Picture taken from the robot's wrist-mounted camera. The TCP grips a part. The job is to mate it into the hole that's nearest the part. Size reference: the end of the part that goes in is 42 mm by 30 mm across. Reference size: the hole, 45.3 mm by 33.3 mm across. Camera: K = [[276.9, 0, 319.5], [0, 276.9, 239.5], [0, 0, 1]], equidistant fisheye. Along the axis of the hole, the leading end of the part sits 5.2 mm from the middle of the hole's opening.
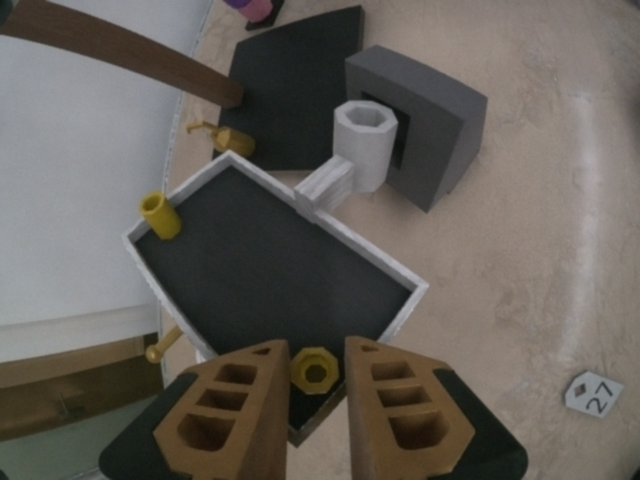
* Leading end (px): (376, 135)
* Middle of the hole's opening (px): (382, 132)
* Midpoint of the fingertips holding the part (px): (314, 350)
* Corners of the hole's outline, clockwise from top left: (361, 89), (410, 116), (400, 171), (361, 144)
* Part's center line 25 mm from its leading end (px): (351, 155)
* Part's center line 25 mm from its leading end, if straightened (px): (347, 158)
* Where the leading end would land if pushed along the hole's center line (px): (382, 131)
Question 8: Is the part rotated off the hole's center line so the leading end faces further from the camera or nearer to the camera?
Further
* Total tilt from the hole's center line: 11 degrees
